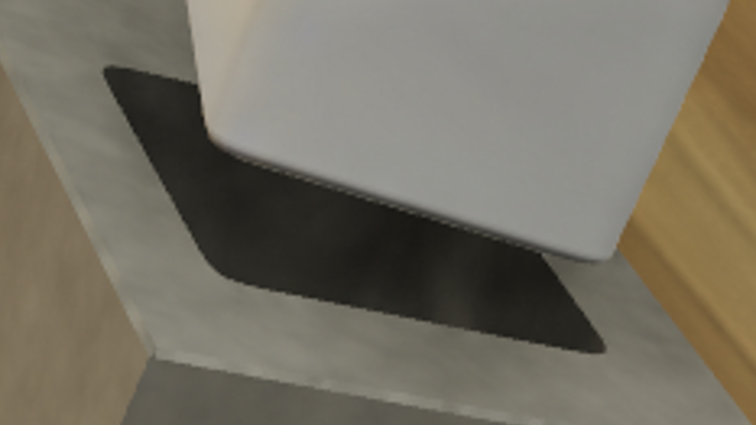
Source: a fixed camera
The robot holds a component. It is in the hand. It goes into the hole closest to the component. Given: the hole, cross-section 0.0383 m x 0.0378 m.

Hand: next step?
Roll the component 14 deg counterclockwise, as seen from its tail end. Then push it straight in.

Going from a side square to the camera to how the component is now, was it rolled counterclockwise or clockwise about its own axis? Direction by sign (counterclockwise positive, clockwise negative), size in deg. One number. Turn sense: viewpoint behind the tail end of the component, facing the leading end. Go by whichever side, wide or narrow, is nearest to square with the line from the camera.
15
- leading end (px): (385, 132)
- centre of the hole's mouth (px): (349, 206)
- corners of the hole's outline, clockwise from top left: (93, 60), (462, 144), (617, 359), (215, 279)
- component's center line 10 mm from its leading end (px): (428, 28)
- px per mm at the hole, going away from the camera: 4.3
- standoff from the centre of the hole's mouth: 8 mm
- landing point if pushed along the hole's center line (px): (351, 208)
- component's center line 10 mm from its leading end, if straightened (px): (431, 29)
